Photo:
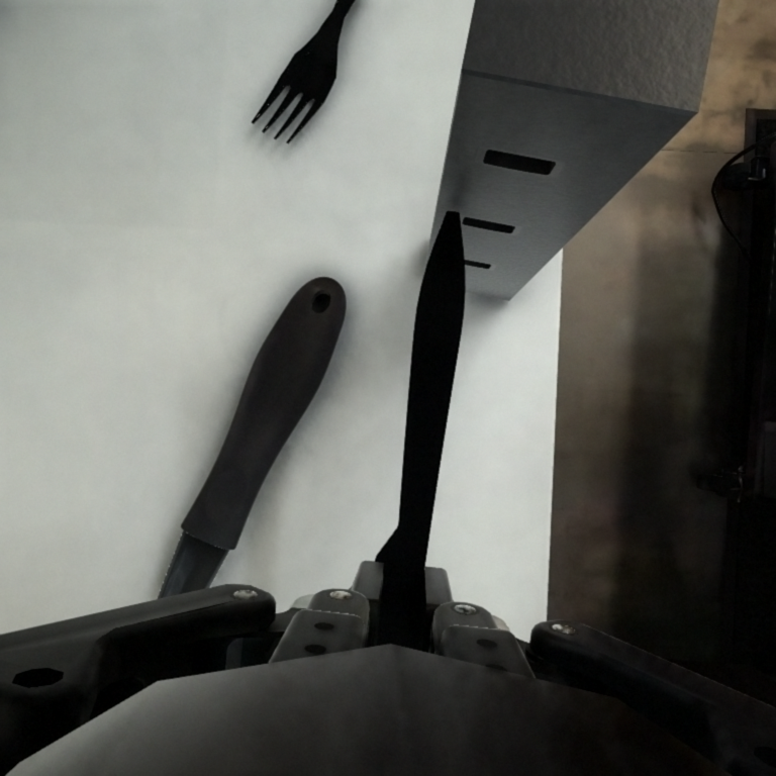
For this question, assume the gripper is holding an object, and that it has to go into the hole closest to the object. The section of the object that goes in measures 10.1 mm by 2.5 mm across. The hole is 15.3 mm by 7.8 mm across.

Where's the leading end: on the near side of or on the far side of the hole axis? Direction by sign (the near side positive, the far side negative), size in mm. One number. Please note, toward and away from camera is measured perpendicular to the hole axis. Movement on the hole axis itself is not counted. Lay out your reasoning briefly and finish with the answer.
Leading end at (452, 212), hole at (488, 225)
Gap along the axis ≈ 1.4 mm
Pushed straight in, it lands at (453, 207)
Its miss has a component of 12.0 px to the near side
Scale that way ≈ 1.16 px/mm
Offset = 12.0 / 1.16 = 10.3 mm
Final answer: 10.3
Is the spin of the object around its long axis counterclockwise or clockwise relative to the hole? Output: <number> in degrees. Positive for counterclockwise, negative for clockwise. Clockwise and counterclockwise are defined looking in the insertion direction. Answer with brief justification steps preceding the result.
Across its leading end, its midline runs from (445, 211) to (460, 213)
Matched to the hole, that would run from (445, 211) to (460, 213)
So it's rolled about 0°
Final answer: 0
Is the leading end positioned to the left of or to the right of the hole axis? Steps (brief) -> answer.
Leading end at (452, 212), hole at (488, 225)
Gap along the axis ≈ 1.4 mm
Pushed straight in, it lands at (453, 207)
Its miss has a component of 37.3 px left
Scale that way ≈ 3.48 px/mm
Offset = 37.3 / 3.48 = 10.7 mm
Final answer: left
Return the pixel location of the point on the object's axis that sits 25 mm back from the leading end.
(442, 300)
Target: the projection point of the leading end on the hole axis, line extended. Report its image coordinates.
(487, 230)
